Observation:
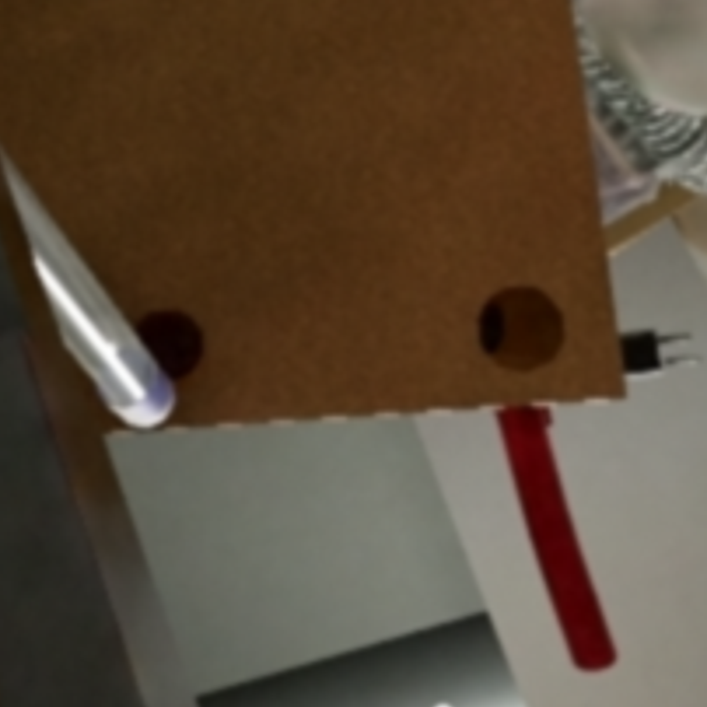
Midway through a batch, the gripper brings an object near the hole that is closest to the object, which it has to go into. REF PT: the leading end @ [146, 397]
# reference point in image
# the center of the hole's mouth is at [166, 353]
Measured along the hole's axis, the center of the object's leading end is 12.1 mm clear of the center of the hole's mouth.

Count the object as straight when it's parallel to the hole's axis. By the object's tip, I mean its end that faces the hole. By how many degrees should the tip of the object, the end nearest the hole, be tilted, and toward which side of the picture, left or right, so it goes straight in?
13° to the left

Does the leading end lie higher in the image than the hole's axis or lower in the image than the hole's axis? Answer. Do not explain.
lower

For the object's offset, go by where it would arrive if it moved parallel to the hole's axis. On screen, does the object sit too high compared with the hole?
No

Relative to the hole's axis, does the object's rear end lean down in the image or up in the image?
up

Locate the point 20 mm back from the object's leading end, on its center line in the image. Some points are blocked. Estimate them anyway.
[107, 348]

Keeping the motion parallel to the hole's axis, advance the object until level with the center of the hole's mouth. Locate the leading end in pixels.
[147, 392]

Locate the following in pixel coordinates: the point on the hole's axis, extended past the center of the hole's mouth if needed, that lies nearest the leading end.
[166, 356]
